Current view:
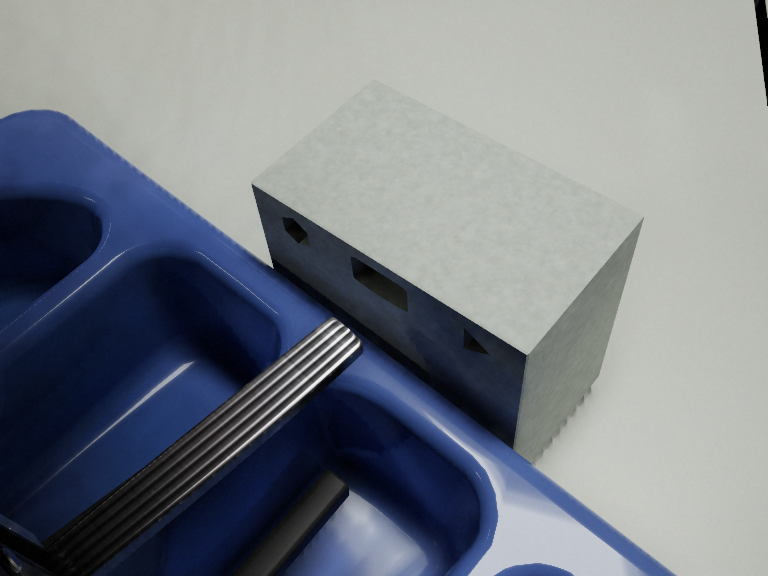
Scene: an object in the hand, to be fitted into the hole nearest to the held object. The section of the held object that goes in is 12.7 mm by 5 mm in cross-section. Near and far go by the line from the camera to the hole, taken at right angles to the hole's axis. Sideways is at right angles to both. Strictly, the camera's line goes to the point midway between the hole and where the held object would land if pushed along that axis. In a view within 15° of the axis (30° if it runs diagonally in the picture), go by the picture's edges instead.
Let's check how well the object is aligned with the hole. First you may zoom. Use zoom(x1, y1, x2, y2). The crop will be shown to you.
zoom(190, 220, 490, 520)
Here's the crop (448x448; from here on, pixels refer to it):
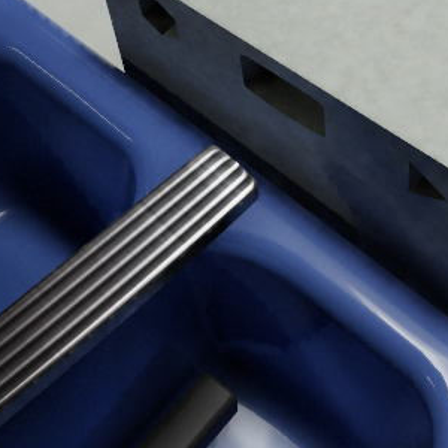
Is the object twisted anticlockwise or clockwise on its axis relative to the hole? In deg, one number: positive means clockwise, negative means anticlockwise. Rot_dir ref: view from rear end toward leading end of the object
1
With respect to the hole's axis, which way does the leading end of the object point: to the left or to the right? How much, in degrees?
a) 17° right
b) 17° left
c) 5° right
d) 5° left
c
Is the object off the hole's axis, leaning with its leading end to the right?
yes
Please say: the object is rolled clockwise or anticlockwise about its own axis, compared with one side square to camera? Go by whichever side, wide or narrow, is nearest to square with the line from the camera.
anticlockwise
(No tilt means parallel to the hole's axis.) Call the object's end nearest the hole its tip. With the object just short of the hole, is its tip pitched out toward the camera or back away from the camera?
Out toward the camera
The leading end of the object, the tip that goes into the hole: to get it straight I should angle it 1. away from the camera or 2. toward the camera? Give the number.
1
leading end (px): (237, 168)
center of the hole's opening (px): (282, 96)
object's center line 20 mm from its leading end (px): (143, 247)
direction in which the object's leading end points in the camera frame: [0.72, -0.60, 0.34]
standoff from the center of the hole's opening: 15 mm
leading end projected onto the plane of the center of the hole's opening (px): (296, 109)
